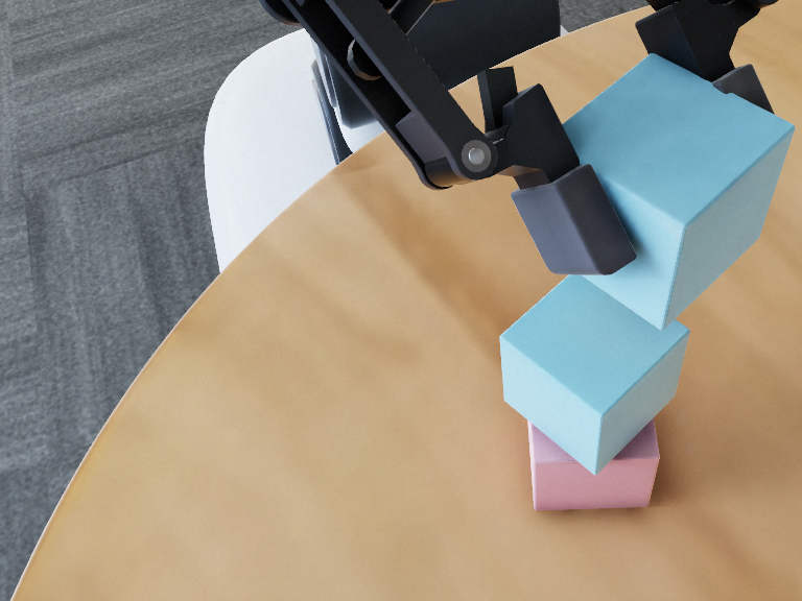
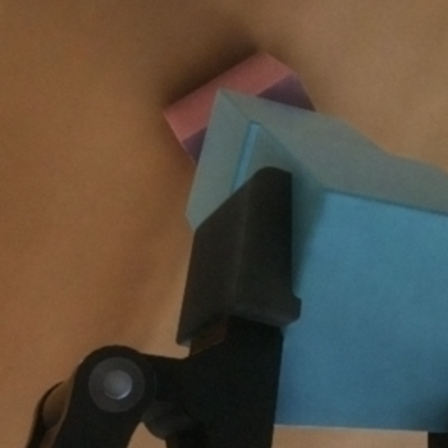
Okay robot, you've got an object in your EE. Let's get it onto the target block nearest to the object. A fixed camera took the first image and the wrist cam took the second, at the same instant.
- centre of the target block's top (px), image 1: (593, 332)
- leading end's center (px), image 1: (648, 243)
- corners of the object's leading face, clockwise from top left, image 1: (539, 247), (636, 165), (760, 238), (662, 333)
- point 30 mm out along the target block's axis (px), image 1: (600, 249)
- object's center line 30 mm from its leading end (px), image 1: (667, 131)
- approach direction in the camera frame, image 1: [0.13, 0.58, 0.81]
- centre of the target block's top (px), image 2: (303, 211)
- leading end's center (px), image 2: (325, 235)
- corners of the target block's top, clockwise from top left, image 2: (249, 120), (393, 154), (349, 288), (208, 270)
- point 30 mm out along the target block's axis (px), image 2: (357, 275)
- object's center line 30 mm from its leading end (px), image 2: (402, 326)
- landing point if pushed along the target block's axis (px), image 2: (275, 176)
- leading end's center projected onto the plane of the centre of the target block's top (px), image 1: (636, 326)
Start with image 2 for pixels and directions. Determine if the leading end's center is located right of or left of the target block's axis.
left
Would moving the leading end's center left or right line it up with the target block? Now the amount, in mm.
right, 5.2 mm
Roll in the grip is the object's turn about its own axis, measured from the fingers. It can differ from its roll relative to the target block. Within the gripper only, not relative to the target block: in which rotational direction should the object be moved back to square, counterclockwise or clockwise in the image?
Clockwise
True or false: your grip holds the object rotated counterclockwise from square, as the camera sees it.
True
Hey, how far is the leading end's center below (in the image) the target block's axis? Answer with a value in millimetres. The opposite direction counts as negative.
-7.9
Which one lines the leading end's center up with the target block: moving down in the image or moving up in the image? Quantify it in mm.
down, 7.9 mm
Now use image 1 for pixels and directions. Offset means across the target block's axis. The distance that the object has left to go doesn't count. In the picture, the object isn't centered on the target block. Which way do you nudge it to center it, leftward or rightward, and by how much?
Leftward, 8.9 mm
